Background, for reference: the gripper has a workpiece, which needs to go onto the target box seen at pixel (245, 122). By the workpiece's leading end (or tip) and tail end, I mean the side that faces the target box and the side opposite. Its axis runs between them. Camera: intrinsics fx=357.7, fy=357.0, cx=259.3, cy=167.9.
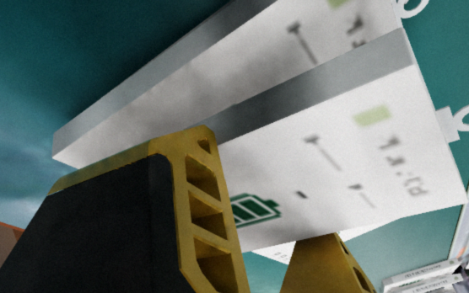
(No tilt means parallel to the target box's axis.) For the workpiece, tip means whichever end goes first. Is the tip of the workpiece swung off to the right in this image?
Yes.
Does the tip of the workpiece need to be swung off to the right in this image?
No.
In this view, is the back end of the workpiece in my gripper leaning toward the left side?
Yes
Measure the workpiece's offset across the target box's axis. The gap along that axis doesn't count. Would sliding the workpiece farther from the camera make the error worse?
Yes
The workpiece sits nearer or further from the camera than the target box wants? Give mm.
Further, 6.7 mm.
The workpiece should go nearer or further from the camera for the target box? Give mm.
Nearer, 6.7 mm.
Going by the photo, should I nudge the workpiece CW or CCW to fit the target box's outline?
Nudge it 4° CW.
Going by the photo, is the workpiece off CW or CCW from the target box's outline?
It's off 4° CCW.
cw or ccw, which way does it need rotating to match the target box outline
cw
